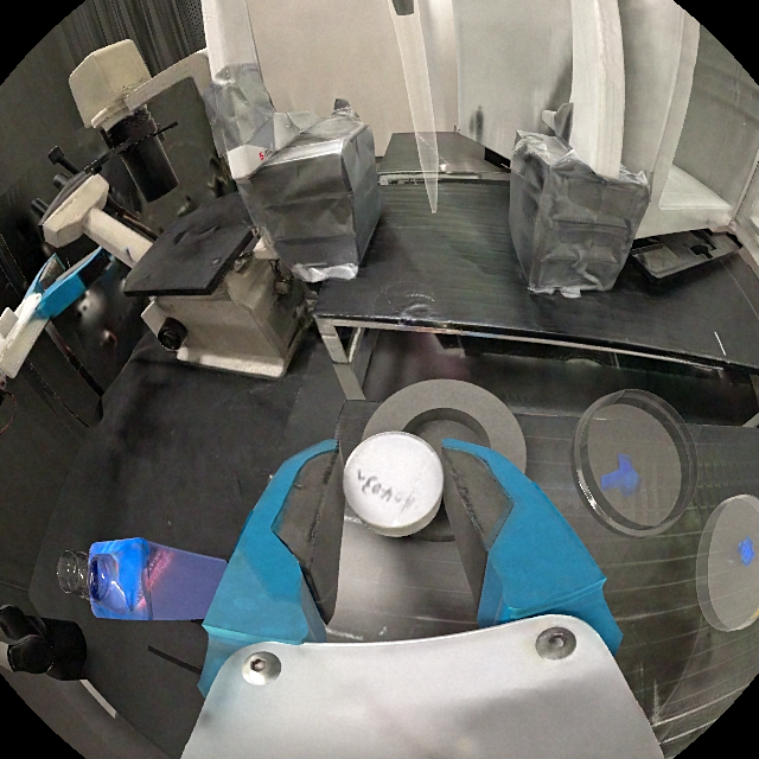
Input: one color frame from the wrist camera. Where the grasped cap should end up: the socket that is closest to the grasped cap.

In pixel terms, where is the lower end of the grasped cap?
(396, 491)

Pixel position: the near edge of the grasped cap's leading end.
(397, 536)

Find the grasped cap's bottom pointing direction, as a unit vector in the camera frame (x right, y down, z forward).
[0.11, 0.53, 0.84]

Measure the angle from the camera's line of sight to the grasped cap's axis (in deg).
13°

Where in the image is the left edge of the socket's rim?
(395, 452)

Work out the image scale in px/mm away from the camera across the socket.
1.9

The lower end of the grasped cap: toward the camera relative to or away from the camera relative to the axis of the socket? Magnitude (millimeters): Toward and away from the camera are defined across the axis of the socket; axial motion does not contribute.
toward, 20.3 mm

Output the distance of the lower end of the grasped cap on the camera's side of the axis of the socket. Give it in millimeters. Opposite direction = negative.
20.3

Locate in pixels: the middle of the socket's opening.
(443, 449)

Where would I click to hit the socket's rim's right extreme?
(491, 446)

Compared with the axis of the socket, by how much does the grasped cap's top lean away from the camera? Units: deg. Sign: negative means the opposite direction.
-1

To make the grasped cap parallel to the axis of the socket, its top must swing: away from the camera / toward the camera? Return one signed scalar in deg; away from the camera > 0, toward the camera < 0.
1

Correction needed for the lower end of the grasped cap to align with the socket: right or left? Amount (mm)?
right, 22.7 mm

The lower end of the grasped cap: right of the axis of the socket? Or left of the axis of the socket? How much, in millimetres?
left, 22.7 mm

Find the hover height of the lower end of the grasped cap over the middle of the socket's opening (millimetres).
4.7 mm

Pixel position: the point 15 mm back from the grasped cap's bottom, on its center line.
(393, 483)

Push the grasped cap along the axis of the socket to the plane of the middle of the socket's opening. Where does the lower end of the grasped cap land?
(397, 493)

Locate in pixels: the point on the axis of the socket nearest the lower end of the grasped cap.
(444, 446)
